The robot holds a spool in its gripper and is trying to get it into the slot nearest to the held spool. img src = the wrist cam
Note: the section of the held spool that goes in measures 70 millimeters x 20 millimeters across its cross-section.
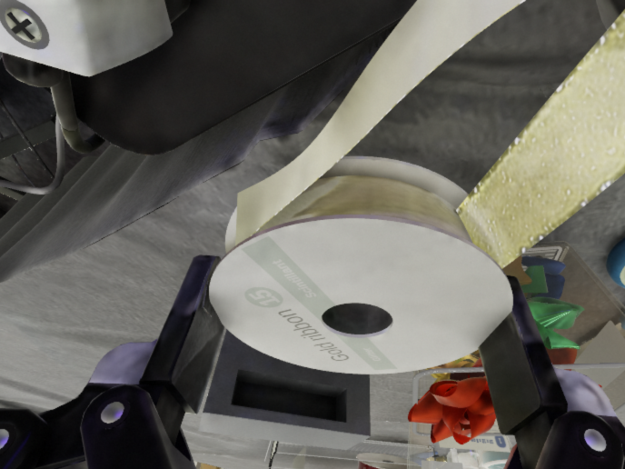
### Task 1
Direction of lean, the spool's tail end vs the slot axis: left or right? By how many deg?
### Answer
1° right
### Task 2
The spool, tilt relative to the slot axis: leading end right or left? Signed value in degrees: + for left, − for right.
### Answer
+1
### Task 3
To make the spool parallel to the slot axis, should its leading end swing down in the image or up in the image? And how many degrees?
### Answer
2° down
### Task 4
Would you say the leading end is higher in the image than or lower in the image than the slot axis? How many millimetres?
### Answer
9.4 mm lower
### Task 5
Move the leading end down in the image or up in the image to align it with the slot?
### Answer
Up
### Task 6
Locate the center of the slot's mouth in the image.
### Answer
x=293, y=396
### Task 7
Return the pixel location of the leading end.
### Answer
x=313, y=344
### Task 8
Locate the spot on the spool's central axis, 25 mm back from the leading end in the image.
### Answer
x=337, y=315
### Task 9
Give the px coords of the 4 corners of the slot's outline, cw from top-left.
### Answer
x=238, y=369, x=347, y=388, x=346, y=422, x=229, y=404
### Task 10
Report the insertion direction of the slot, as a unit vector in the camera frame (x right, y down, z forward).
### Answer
[-0.36, 0.60, 0.72]
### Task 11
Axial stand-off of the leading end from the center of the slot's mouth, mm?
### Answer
89.8 mm
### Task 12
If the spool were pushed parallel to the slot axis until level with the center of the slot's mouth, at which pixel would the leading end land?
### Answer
x=267, y=409
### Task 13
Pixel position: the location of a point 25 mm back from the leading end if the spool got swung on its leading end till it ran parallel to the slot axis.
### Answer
x=336, y=313
